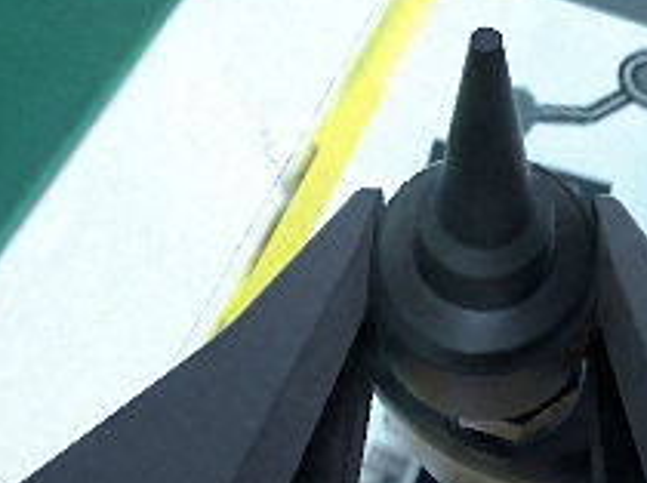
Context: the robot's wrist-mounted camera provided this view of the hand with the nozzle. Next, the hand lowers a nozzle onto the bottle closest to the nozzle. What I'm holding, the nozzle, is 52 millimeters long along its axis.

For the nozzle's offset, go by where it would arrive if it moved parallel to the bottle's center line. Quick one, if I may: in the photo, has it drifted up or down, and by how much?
Up, 1.9 mm
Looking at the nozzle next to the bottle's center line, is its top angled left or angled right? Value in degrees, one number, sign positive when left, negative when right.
-1
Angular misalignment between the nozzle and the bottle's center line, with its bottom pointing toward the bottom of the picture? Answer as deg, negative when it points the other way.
+8
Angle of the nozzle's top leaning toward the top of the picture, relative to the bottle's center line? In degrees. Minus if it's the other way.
+8
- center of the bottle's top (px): (508, 333)
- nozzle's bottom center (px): (484, 307)
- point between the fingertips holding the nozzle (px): (487, 231)
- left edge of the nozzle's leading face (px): (377, 306)
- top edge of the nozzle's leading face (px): (486, 210)
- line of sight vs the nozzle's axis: 22°
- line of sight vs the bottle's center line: 13°
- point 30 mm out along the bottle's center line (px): (510, 259)
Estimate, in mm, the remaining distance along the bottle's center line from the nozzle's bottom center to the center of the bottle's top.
Unclear from nearly end-on: probably 0 to 10 mm. A look from the side would help.
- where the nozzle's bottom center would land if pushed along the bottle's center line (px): (485, 318)
